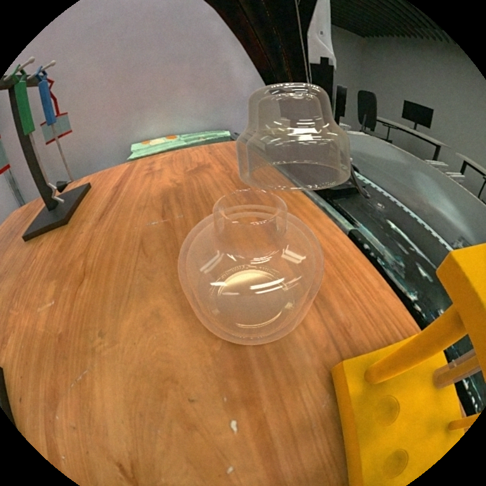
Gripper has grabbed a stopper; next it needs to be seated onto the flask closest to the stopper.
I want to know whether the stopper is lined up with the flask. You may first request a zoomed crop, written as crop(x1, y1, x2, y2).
crop(210, 40, 450, 280)
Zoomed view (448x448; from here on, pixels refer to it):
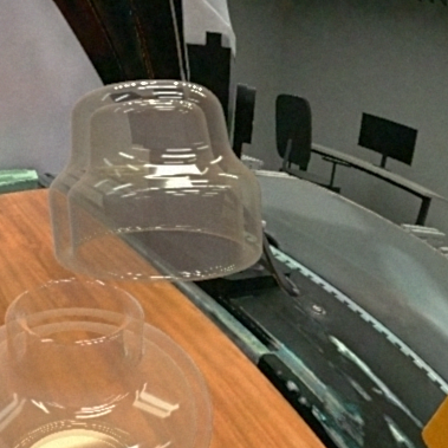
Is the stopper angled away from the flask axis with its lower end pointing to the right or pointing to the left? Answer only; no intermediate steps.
Right
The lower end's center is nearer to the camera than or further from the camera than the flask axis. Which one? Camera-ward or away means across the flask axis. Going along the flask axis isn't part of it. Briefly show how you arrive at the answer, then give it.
Lower end at (158, 249), flask at (74, 306)
Gap along the axis ≈ 15.4 mm
Pushed straight on, it lands at (151, 317)
Its miss has a component of 6.6 px nearer to the camera
Scale that way ≈ 2.48 px/mm
Offset = 6.6 / 2.48 = 2.7 mm
Final answer: Nearer
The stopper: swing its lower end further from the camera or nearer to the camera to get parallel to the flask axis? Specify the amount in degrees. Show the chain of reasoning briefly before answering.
If it were straight, the stopper would be seen about 68° from end-on
It's seen about 75° from end-on
Its back end leans 75 - 68 = 7° further from the camera, so its lower end points nearer to the camera
Final answer: Further, 7°
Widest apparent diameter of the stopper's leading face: 206 px
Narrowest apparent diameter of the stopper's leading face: 57 px
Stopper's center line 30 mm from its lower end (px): (143, 90)
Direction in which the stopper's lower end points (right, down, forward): [0.14, 0.82, 0.55]
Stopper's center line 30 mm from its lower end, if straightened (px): (168, 89)
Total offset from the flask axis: 16.8 mm
